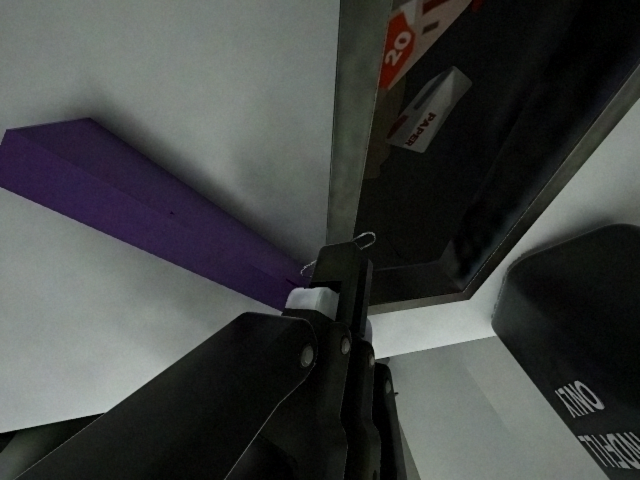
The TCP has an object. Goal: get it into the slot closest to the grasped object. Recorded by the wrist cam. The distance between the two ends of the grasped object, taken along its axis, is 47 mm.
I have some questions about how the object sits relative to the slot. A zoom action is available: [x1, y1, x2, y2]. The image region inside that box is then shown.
[250, 240, 350, 340]
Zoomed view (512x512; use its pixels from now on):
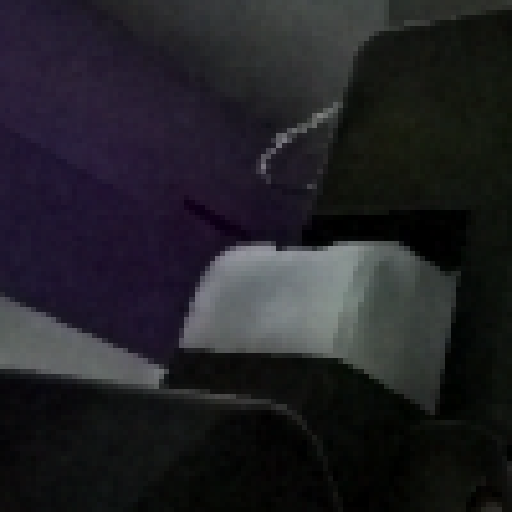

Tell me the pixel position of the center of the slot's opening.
(219, 222)

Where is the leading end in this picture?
(267, 184)

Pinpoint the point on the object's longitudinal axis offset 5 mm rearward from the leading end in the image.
(303, 165)

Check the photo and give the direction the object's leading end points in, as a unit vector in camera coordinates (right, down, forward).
[-0.83, 0.49, 0.28]

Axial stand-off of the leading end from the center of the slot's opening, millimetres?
6 mm

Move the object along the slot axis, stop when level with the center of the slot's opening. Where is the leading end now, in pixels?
(226, 213)

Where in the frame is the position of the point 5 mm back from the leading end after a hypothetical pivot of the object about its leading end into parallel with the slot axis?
(300, 160)

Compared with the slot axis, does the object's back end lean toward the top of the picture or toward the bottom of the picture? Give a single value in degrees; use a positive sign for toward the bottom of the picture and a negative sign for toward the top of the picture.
+6.3

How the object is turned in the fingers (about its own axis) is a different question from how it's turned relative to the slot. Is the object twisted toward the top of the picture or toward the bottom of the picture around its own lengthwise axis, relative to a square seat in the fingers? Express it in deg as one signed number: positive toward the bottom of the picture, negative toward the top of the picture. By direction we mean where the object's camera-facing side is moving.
-5.5

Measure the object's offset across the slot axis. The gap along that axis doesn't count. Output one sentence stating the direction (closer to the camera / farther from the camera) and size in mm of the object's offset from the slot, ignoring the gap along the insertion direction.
The object is 2 mm farther from the camera.

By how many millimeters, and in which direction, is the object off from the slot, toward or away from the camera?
2 mm away from the camera
